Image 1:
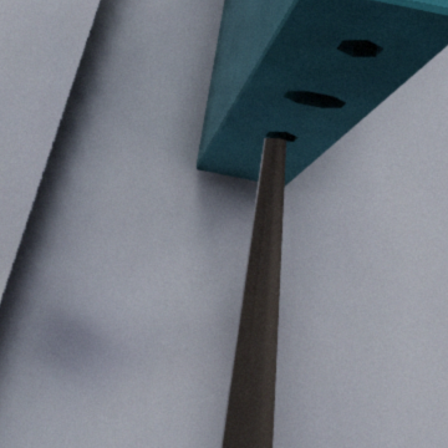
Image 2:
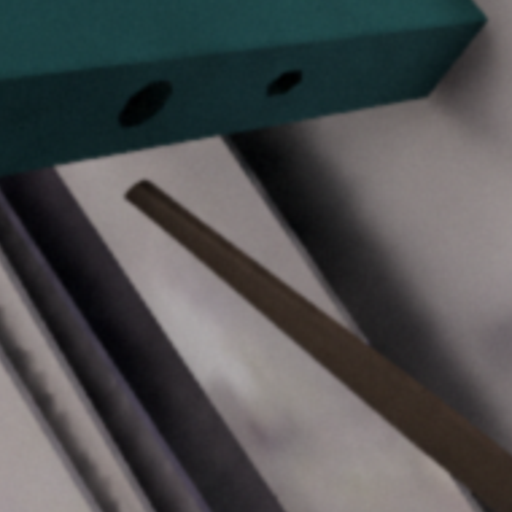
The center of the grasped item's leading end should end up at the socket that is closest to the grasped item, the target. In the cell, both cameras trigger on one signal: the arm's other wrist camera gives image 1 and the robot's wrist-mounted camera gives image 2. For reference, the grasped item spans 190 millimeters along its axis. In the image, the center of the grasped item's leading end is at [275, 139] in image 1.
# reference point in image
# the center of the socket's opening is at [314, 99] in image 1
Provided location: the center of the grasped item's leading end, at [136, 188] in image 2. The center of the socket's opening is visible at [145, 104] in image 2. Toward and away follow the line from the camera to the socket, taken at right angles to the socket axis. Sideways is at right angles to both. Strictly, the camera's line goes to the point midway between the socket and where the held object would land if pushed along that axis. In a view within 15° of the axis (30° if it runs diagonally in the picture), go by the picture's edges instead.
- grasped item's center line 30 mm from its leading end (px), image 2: [384, 387]
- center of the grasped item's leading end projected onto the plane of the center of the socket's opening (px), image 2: [96, 138]
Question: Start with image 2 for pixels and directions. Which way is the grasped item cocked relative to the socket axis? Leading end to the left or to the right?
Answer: left
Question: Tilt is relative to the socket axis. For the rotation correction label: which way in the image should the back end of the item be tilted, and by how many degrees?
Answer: Left, 12.0°
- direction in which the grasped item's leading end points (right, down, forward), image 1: [0.10, -0.99, 0.08]
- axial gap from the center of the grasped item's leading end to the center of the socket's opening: 6.5 mm
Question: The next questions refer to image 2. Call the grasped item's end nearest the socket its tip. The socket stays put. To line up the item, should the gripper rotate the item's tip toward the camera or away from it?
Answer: Rotate the tip 3.9° away from the camera.
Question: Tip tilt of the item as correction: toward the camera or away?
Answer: As correction, the tip should be tilted 3.9° away from the camera.
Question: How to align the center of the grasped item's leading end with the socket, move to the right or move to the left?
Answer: right
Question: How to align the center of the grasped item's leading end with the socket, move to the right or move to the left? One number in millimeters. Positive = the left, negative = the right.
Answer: -5.2
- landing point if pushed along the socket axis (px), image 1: [283, 83]
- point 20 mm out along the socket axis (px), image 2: [270, 260]
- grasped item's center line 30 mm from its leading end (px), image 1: [249, 421]
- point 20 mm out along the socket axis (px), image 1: [291, 273]
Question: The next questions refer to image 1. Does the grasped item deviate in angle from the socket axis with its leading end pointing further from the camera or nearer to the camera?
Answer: nearer
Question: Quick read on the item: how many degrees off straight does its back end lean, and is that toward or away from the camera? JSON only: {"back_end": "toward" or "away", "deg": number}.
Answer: {"back_end": "away", "deg": 12.3}
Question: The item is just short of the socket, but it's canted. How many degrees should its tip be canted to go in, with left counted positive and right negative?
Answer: -2.7°
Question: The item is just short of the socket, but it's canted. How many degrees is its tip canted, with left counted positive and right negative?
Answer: +2.7°
